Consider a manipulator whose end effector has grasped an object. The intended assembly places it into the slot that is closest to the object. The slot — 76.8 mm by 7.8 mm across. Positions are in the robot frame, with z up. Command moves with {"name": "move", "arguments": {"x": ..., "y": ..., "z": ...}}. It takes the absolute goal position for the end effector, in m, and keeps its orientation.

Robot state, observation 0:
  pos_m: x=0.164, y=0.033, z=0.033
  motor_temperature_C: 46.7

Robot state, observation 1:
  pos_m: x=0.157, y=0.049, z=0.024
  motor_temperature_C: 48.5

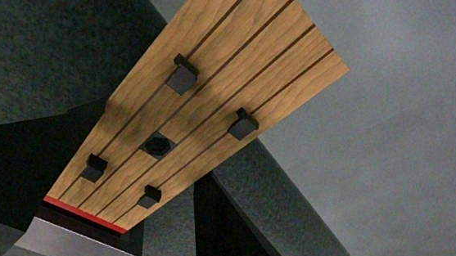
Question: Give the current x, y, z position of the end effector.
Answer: x=0.157, y=0.049, z=0.024
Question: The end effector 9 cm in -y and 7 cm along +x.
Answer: {"name": "move", "arguments": {"x": 0.227, "y": -0.041, "z": 0.024}}
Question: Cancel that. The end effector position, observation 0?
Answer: x=0.164, y=0.033, z=0.033
